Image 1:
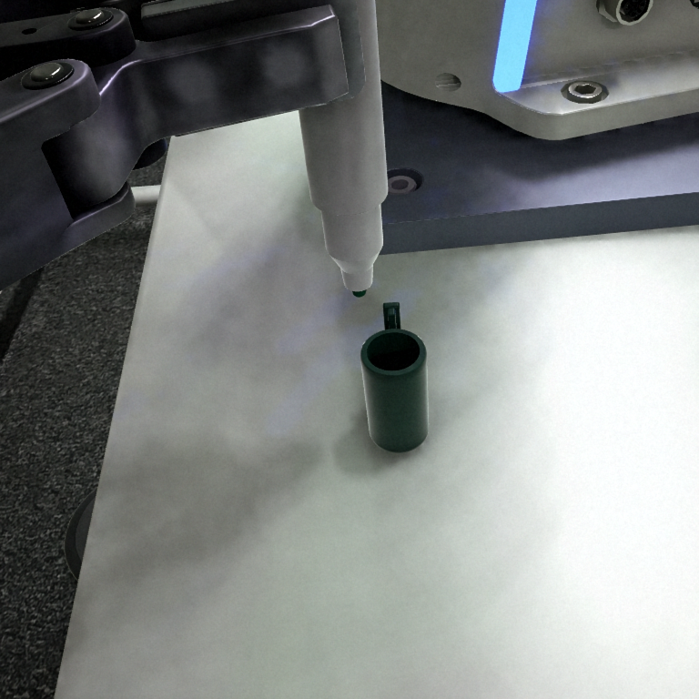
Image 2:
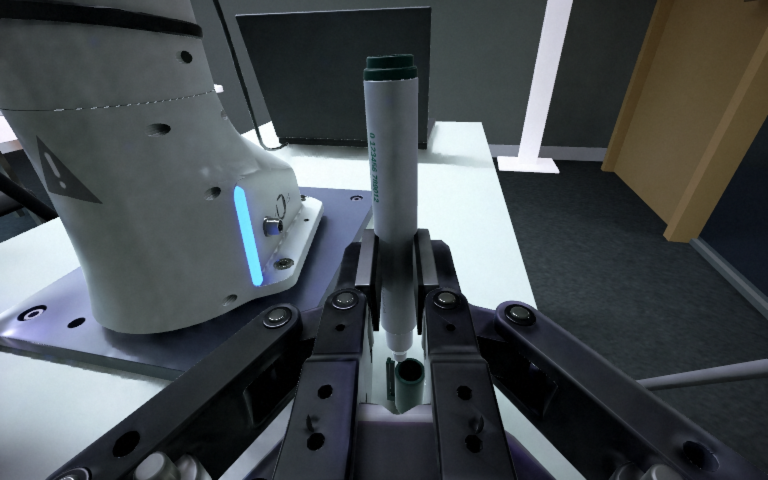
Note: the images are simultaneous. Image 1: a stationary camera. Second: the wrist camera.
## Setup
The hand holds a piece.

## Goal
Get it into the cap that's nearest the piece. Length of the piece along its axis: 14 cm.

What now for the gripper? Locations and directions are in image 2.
Move the piece 6 mm right and 7 mm to the far side. Then push it straight in.
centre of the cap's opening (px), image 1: [393, 351]
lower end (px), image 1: [359, 295]
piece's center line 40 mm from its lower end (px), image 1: [345, 153]
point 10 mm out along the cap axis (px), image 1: [391, 323]
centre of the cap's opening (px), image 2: [410, 370]
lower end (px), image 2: [400, 361]
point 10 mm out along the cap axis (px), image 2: [410, 359]
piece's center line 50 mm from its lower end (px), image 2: [397, 288]
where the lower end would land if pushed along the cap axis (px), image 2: [400, 380]
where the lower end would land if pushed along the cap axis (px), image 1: [364, 341]
